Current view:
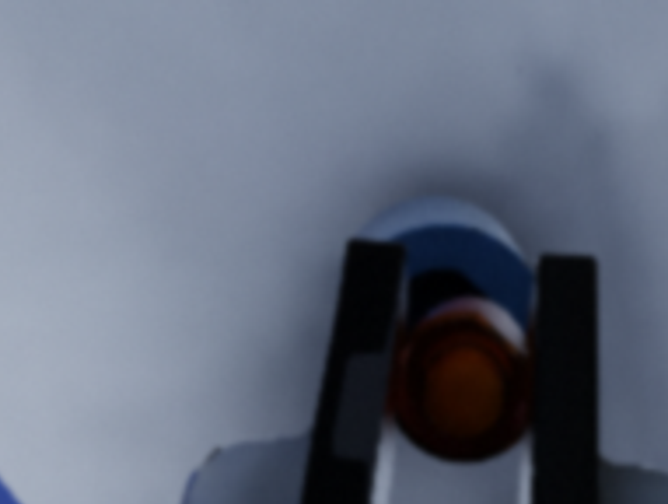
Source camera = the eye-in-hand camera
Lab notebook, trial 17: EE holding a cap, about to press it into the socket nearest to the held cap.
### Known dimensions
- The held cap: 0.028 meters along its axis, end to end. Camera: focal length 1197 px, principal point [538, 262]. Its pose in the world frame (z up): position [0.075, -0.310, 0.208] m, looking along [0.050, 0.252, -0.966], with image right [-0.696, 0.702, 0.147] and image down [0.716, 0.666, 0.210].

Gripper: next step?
Swing the cap's back end 5° right and 6° farther from the camera, pivoting on its leading end. Move the cap 2.7 mm left and 2.1 mm farther from the camera. Then guide it straight in.
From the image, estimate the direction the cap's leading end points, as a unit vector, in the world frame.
[-0.02, 0.14, -0.99]
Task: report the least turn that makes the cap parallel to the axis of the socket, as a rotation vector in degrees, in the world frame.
[-8, -1, 0]
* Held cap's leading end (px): [468, 349]
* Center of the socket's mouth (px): [442, 328]
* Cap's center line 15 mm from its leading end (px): [466, 373]
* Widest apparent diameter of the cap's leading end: 109 px
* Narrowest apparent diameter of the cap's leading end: 107 px
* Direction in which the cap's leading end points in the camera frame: [-0.04, -0.13, 0.99]
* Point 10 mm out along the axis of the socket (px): [447, 345]
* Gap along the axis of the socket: 21.6 mm
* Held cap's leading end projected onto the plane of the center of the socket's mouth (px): [456, 310]
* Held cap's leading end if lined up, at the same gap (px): [453, 369]
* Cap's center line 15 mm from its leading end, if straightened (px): [479, 382]
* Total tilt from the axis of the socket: 8°
